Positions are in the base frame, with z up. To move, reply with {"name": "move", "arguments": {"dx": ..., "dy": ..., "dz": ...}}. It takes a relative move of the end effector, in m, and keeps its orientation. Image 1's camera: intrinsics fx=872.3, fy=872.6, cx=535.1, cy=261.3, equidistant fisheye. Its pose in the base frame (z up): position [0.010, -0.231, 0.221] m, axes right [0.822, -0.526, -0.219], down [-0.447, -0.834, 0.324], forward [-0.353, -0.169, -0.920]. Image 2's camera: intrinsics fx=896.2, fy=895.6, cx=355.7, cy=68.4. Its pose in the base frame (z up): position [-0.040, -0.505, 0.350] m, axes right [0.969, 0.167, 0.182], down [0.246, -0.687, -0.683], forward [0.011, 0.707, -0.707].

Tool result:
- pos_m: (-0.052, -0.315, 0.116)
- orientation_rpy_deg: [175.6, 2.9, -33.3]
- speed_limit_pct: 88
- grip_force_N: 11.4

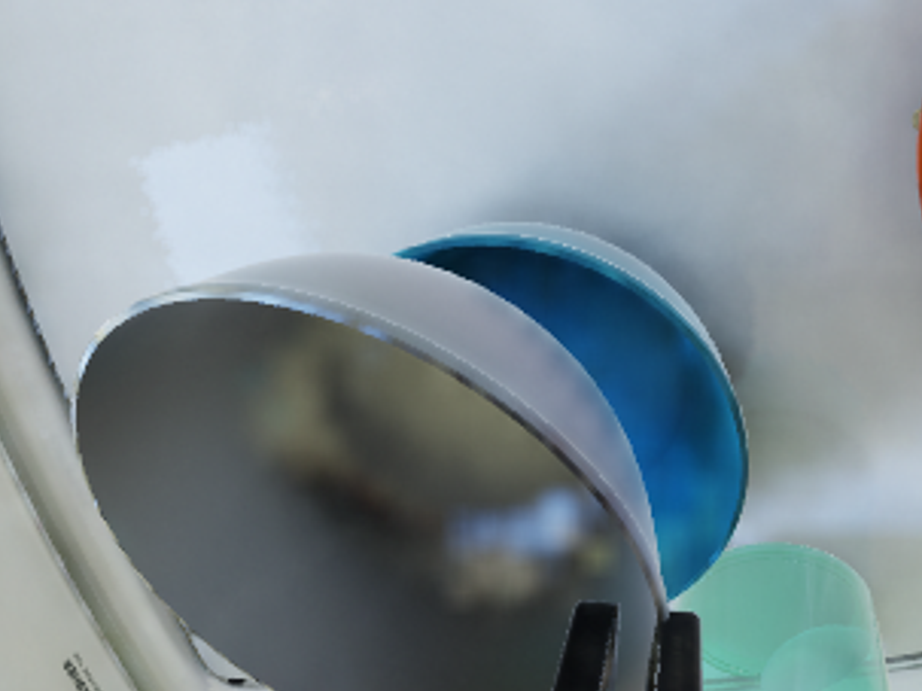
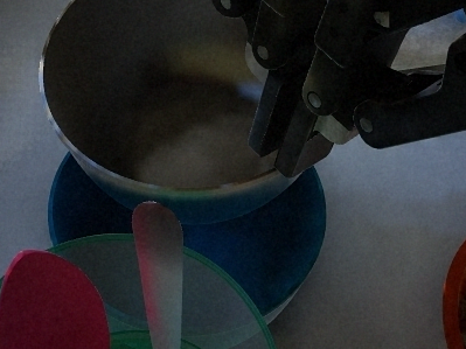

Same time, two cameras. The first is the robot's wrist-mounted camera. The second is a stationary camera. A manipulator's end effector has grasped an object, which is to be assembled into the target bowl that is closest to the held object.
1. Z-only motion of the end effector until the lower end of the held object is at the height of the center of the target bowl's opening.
{"name": "move", "arguments": {"dx": 0.000, "dy": 0.000, "dz": -0.011}}
